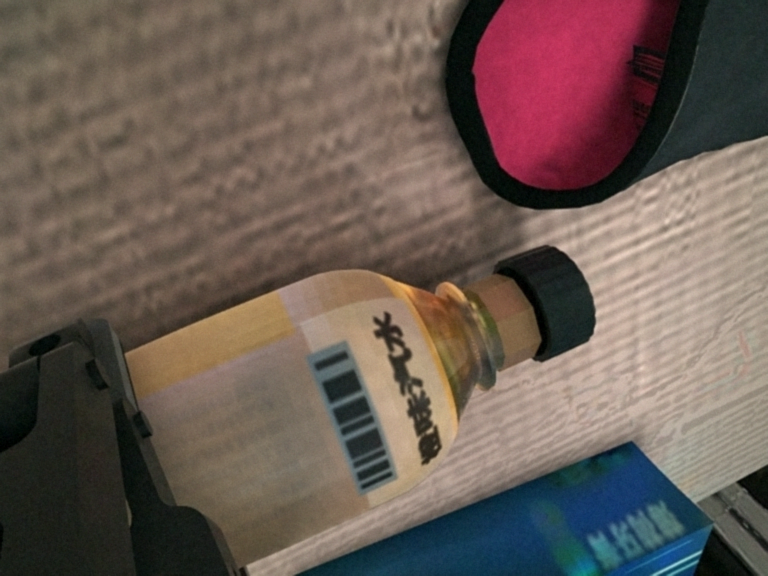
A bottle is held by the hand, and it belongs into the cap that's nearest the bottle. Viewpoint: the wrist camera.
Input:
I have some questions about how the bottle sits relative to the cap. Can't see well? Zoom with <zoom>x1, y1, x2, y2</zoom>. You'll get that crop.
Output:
<zoom>260, 210, 610, 560</zoom>
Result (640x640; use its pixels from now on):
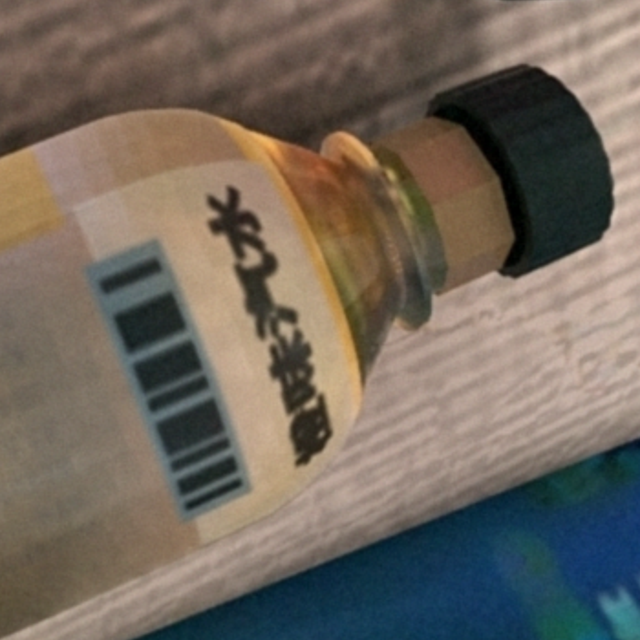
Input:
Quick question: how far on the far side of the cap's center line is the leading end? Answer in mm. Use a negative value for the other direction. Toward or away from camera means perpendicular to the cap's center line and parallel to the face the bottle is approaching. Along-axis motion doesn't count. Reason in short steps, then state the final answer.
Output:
Leading end at x=466, y=191, cap at x=475, y=185
Gap along the axis ≈ 0.8 mm
Pushed straight in, it lands at x=470, y=189
Its miss has a component of 5.8 px away from the camera
Scale that way ≈ 2.44 px/mm
Offset = 5.8 / 2.44 = 2.4 mm
Answer: +2.4
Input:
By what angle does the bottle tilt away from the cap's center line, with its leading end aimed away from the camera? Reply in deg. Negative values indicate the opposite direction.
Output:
+1
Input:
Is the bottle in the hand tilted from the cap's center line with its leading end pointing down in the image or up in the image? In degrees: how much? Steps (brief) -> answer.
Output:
Leading end at x=466, y=191
50 mm back along its center line: x=178, y=314
If it were straight, that would be at x=175, y=308
The difference has a component of 6.3 px down in the image
At about 6.72 px/mm, that's 6.3 / 6.72 = 0.9 mm
Its rear end leans asin(0.9 / 50) = 1° that way, so its leading end points up in the image
Answer: 1° up
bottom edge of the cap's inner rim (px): x=510, y=267
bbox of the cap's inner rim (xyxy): [430, 103, 524, 267]
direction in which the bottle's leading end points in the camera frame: [0.91, -0.36, 0.21]
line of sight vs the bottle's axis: 67°
